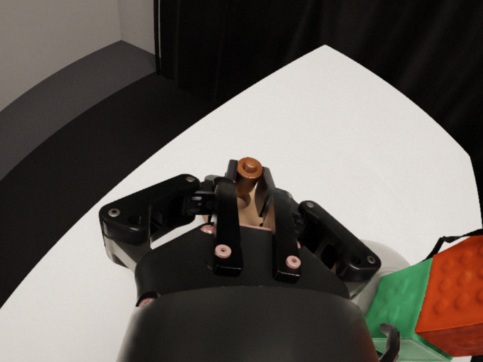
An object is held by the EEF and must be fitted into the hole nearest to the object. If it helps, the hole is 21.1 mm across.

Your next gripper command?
It's lined up and straight, so guide it straight in.
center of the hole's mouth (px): [239, 198]
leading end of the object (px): [243, 185]
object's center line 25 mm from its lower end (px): [250, 166]
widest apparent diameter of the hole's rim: 24 px
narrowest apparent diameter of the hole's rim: 20 px
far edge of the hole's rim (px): [242, 188]
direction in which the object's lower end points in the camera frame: [-0.17, 0.55, 0.82]
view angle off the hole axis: 29°
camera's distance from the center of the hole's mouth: 20.2 cm
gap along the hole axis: 2.3 cm
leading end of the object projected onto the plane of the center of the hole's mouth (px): [239, 198]
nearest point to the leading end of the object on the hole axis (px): [244, 185]
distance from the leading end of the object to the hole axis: 0.0 cm
